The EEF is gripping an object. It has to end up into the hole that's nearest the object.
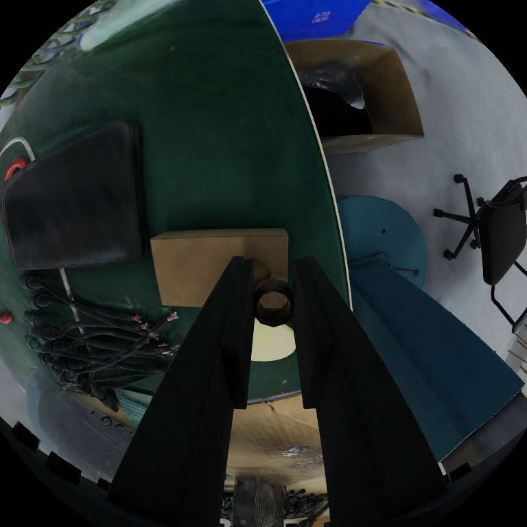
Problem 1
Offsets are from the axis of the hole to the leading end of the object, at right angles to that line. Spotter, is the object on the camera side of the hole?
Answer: No
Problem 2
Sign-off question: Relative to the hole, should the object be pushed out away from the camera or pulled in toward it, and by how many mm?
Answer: In toward the camera, 3 mm
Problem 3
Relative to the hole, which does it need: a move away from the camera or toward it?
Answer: toward
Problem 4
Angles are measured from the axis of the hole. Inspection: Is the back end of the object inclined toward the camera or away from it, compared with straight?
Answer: The back end is inclined 9° toward the camera.
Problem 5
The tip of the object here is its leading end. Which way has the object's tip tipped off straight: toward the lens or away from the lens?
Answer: Away from the lens, by 9°.
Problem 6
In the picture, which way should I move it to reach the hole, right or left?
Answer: left
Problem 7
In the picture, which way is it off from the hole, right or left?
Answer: right
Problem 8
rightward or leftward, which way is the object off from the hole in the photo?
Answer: rightward
